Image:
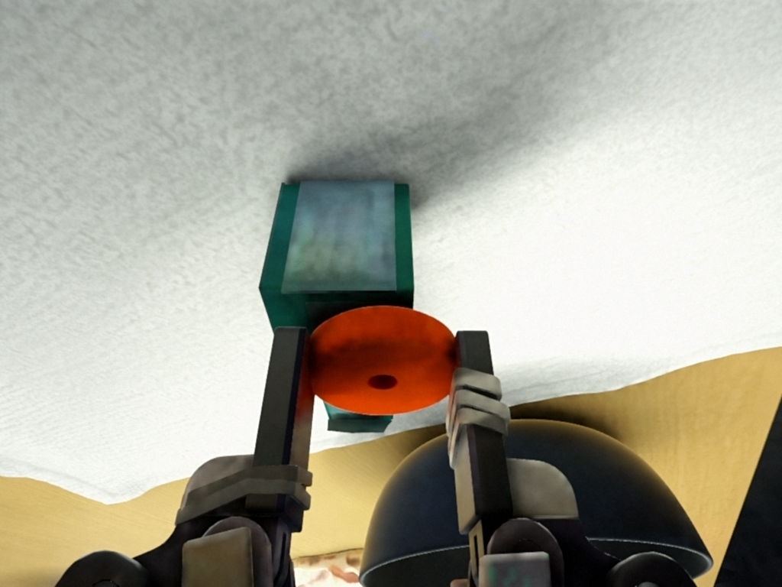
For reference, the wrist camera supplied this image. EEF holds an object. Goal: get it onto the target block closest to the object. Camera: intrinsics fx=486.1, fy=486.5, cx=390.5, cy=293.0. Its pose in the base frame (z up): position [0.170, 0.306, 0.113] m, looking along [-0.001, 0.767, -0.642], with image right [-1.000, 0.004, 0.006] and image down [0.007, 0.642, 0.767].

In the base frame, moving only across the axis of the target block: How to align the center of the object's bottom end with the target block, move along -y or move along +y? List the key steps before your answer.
Move right ≈ -10.3 mm, along [-1.00, 0.07, 0.00]
Move farther from the camera ≈ -2.9 mm, along [0.07, 1.00, 0.00]
y: -10.3 × 0.07 + -2.9 × 1.0 = -3.6 mm
Final answer: -y

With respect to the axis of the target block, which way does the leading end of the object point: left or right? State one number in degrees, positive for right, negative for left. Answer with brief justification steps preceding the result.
Leading end at (382, 348)
10 mm back along its center line: (382, 385)
If it were straight, that would be at (382, 385)
The difference has a component of 0.5 px right
At about 4.36 px/mm, that's 0.5 / 4.36 = 0.1 mm
Its rear end leans asin(0.1 / 10) = 1° that way, so its leading end points left
Final answer: -1

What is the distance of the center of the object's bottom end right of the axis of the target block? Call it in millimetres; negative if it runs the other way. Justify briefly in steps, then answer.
Leading end at (382, 348), target block at (341, 325)
Gap along the axis ≈ 4.5 mm
Pushed straight on, it lands at (382, 333)
Its miss has a component of 41.9 px right
Scale that way ≈ 4.08 px/mm
Offset = 41.9 / 4.08 = 10.3 mm
Final answer: +10.3

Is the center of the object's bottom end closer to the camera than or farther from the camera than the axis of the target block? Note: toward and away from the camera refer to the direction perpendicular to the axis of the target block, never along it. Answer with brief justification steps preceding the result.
Leading end at (382, 348), target block at (341, 325)
Gap along the axis ≈ 4.5 mm
Pushed straight on, it lands at (382, 333)
Its miss has a component of 6.9 px farther from the camera
Scale that way ≈ 2.39 px/mm
Offset = 6.9 / 2.39 = 2.9 mm
Final answer: Farther

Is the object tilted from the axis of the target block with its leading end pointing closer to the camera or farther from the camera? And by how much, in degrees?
0°

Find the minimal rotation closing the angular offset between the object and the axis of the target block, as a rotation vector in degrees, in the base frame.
[0, 1, 0]

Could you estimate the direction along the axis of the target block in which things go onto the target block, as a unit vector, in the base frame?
[0.00, 0.00, -1.00]
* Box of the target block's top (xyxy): [258, 289, 413, 355]
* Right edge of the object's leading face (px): (456, 350)
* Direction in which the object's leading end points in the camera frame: [-0.02, -0.77, 0.64]
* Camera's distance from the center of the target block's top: 11.9 cm
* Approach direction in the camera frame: [-0.01, -0.77, 0.64]
